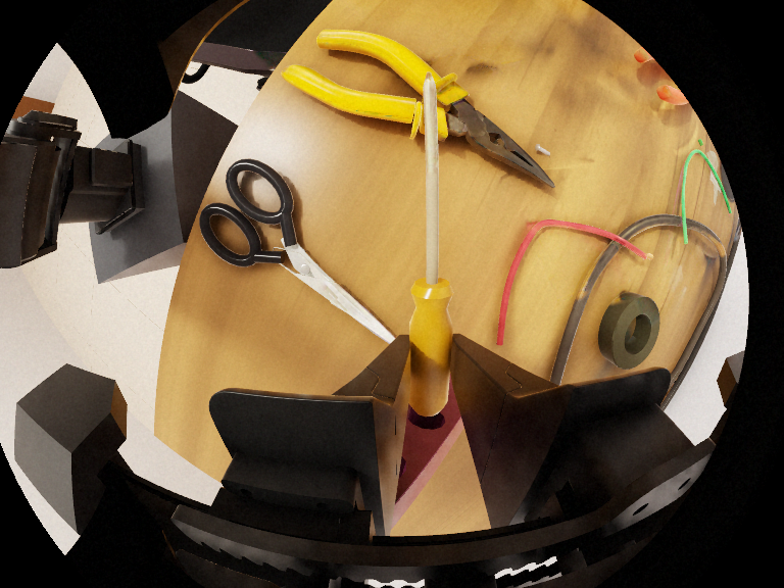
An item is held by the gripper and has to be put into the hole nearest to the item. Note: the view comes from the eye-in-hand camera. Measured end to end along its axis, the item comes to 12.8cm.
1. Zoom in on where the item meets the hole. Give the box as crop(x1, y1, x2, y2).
crop(310, 240, 540, 470)
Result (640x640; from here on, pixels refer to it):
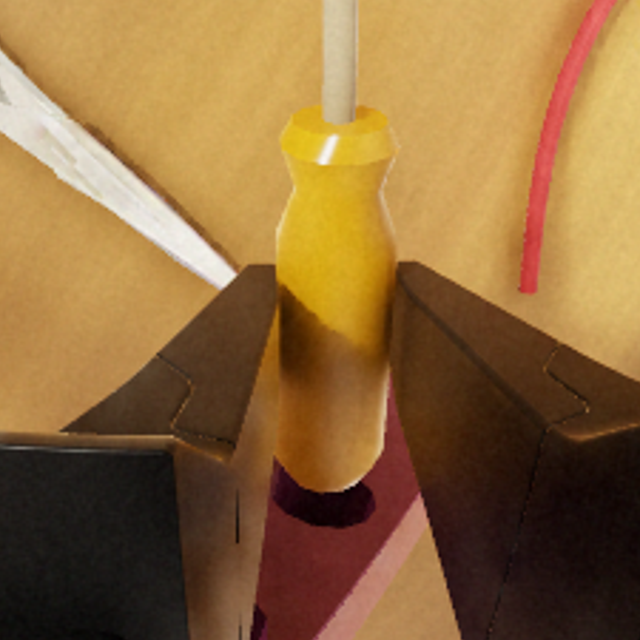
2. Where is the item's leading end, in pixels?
(325, 470)
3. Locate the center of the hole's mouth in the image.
(322, 494)
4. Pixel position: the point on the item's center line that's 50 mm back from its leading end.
(338, 179)
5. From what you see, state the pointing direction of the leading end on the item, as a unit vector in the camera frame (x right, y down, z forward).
[0.03, 0.93, 0.37]
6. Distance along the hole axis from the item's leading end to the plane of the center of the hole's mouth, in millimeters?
10.3 mm
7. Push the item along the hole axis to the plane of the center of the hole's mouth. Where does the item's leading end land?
(311, 520)
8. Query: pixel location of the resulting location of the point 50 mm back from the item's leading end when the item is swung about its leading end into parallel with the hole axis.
(402, 163)
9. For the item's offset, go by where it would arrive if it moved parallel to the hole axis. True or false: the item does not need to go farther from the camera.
False
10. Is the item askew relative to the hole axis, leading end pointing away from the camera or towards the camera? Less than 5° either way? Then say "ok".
Away
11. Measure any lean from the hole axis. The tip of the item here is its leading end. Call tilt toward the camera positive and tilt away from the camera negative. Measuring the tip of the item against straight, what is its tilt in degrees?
-13°
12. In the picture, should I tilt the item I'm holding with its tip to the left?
Yes
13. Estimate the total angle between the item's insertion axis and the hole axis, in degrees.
15°
